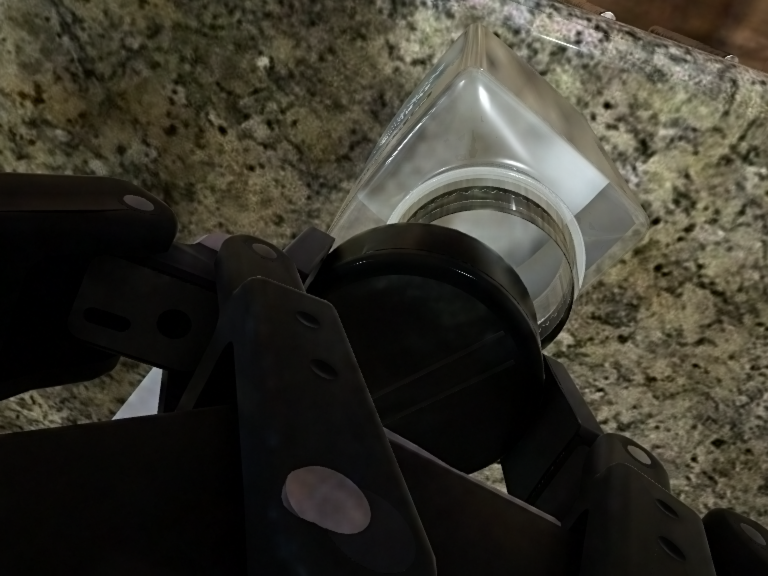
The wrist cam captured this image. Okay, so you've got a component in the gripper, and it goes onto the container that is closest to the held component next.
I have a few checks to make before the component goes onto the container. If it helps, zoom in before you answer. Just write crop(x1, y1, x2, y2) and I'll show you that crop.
crop(250, 20, 720, 490)
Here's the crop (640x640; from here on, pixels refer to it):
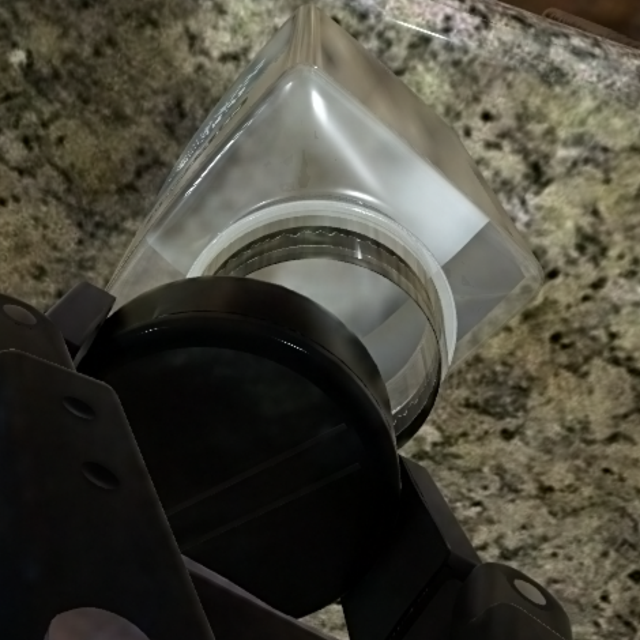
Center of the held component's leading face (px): (225, 427)
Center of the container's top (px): (311, 376)
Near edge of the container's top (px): (326, 250)
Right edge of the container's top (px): (447, 388)
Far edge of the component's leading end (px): (216, 556)
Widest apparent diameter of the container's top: 268 px
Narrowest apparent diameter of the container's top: 230 px
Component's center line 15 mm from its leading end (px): (214, 475)
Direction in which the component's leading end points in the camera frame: [0.16, -0.42, 0.89]
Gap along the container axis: 16.1 mm
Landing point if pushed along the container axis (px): (234, 380)

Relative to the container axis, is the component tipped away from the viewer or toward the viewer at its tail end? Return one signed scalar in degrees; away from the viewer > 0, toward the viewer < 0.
-4

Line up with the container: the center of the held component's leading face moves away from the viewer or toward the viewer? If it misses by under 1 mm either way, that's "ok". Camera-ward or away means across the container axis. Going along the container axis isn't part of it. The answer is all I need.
Toward

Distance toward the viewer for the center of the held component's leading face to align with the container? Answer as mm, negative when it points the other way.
2.4

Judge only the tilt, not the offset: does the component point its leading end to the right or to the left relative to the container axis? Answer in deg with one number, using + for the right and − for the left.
1

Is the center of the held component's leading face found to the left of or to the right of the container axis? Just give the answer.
Left

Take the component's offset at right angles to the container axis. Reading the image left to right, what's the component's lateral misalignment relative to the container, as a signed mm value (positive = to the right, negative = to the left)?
-14.0 mm
